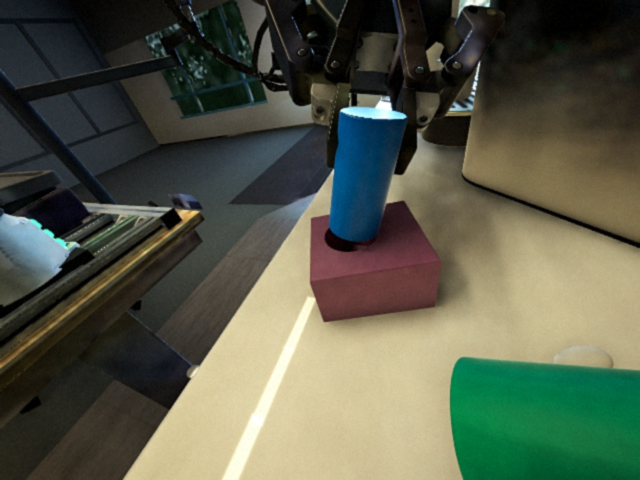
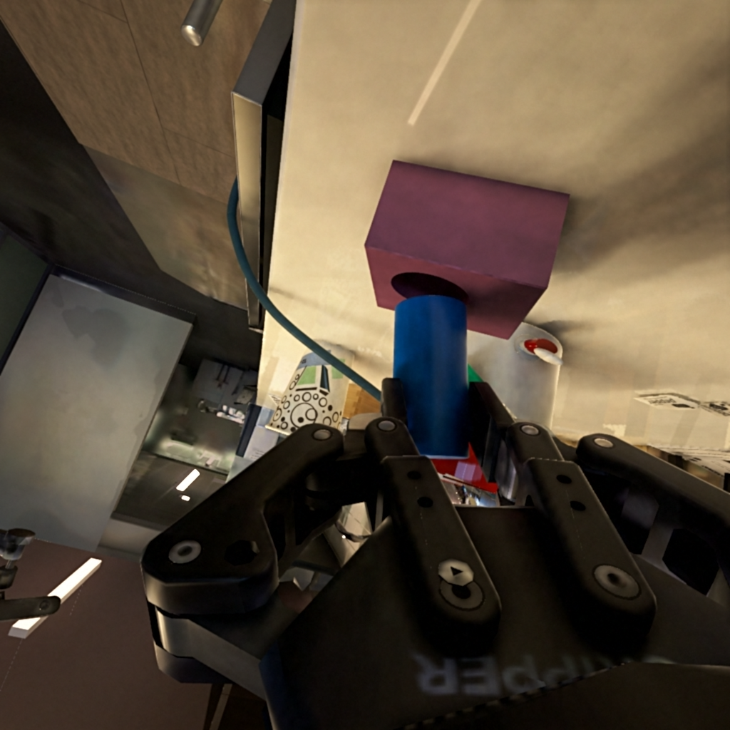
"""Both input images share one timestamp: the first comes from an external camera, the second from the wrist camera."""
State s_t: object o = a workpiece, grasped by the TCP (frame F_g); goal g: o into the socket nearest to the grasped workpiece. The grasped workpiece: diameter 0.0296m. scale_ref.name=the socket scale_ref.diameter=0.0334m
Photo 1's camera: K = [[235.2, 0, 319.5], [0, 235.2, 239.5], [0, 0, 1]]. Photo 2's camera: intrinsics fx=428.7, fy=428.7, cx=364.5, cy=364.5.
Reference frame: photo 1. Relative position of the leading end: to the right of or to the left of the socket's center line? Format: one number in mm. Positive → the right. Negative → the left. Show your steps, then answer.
Leading end at (353, 226), socket at (350, 233)
Gap along the axis ≈ 6.2 mm
Pushed straight in, it lands at (354, 234)
Its miss has a component of 3.7 px to the right
Scale that way ≈ 1.64 px/mm
Offset = 3.7 / 1.64 = 2.3 mm
Answer: 2.3

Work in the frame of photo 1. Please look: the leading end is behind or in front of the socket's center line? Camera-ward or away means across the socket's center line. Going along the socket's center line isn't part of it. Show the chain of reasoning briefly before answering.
Photo 1: leading end at (353, 226), socket at (350, 233)
Photo 2: leading end at (430, 308), socket at (429, 292)
Let g be the gap along the axis, d the offset away from photo 1's camera, and s the offset to the right in photo 1
s ≈ 2.3 mm
In photo 1 it looks 3.6 mm out along the axis: 0.79 g + 0.61 d - 0.01 s = 3.6
In photo 2 it looks 6.5 mm out along the axis: 0.92 g - 0.39 d - 0.02 s = 6.5
Solving: g = 6.2 mm, d = -2.1 mm
Answer: In front

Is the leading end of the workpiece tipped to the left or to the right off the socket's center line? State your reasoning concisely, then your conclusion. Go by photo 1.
Leading end at (353, 226)
50 mm back along its center line: (368, 138)
If it were straight, that would be at (340, 141)
The difference has a component of 28.5 px to the right
At about 2.2 px/mm, that's 28.5 / 2.2 = 13.0 mm
Its rear end leans asin(13.0 / 50) = 15° that way, so its leading end points to the left
Answer: Left

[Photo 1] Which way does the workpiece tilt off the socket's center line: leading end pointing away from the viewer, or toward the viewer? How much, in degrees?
1° toward
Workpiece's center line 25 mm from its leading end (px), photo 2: (429, 366)
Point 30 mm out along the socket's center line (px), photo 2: (409, 359)
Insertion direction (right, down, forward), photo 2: [0.30, -0.94, 0.19]
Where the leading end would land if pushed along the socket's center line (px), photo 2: (434, 295)
